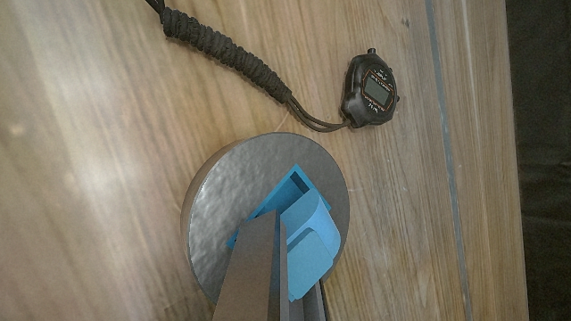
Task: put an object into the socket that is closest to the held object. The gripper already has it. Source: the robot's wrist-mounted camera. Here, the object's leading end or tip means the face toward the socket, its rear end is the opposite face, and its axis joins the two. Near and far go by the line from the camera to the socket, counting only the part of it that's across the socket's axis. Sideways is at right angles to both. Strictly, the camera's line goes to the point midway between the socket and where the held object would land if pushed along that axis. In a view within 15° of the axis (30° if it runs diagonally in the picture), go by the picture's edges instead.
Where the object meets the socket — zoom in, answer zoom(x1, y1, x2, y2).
zoom(170, 131, 360, 321)
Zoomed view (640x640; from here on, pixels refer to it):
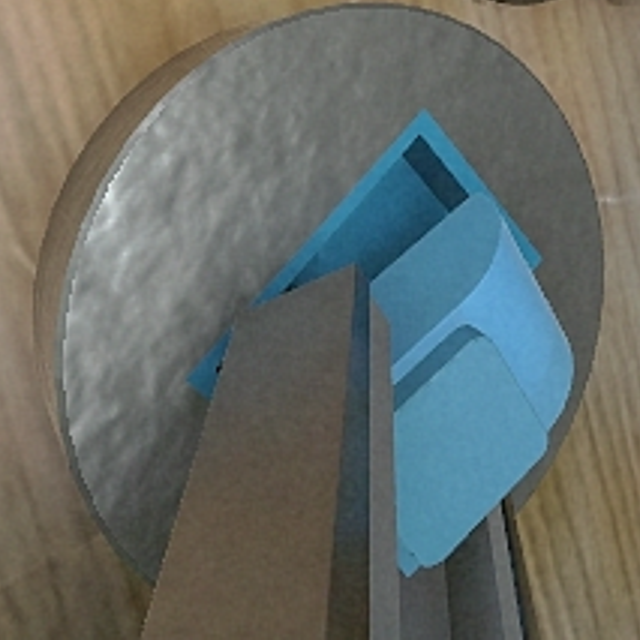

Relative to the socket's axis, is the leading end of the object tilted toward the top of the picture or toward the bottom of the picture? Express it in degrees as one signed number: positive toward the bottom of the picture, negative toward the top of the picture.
-9

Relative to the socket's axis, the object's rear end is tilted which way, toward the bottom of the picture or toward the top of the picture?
Down

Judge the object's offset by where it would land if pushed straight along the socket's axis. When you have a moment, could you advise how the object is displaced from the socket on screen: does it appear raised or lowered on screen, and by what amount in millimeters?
Lowered, 3.0 mm

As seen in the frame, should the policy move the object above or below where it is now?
Above

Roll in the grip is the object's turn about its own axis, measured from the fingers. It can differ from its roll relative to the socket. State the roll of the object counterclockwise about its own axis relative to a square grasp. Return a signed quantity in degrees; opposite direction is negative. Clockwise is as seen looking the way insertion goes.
-1

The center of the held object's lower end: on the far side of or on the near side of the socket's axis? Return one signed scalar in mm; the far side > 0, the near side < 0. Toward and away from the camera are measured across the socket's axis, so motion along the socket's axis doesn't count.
3.0

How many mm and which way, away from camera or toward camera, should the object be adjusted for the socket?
3.0 mm toward the camera.

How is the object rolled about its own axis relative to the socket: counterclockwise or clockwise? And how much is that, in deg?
Clockwise, 7°

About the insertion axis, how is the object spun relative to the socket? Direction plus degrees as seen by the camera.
CW 7°
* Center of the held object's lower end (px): (414, 343)
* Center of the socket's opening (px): (388, 310)
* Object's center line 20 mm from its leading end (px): (482, 402)
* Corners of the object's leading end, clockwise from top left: (256, 379), (476, 189), (544, 313), (352, 499)
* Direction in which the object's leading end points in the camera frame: [-0.48, -0.16, 0.86]
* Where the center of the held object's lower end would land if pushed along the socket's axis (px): (393, 332)
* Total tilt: 9°
